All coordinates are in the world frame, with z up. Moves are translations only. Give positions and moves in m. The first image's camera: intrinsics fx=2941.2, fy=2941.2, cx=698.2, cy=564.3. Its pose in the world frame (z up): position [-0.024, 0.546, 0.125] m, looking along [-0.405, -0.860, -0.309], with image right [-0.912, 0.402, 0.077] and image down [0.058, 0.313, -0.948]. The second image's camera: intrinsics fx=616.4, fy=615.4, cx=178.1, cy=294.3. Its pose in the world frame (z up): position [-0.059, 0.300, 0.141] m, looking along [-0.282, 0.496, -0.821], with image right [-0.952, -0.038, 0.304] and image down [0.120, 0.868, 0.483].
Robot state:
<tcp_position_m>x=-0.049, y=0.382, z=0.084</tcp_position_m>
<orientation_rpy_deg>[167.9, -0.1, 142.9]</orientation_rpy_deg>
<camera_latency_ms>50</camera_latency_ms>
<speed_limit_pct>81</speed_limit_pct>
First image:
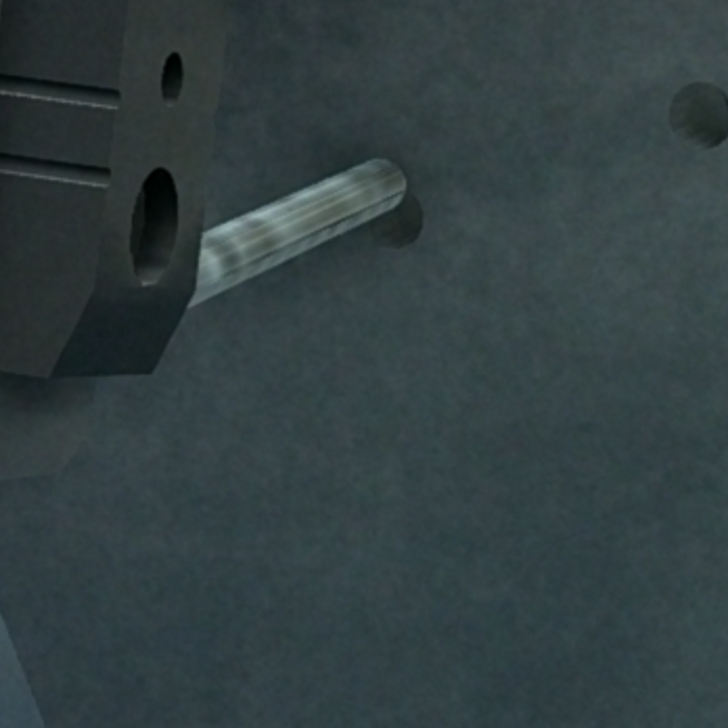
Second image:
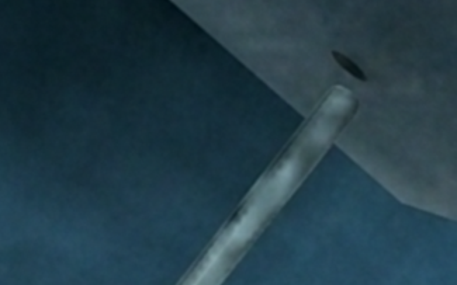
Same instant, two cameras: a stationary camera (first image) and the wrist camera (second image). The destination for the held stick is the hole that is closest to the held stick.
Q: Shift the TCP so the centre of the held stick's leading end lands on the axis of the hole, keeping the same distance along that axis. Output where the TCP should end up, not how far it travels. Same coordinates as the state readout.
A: x=-0.049, y=0.382, z=0.081
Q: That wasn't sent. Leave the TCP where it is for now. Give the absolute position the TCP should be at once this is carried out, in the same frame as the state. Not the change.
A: x=-0.049, y=0.382, z=0.084
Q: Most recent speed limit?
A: 81%
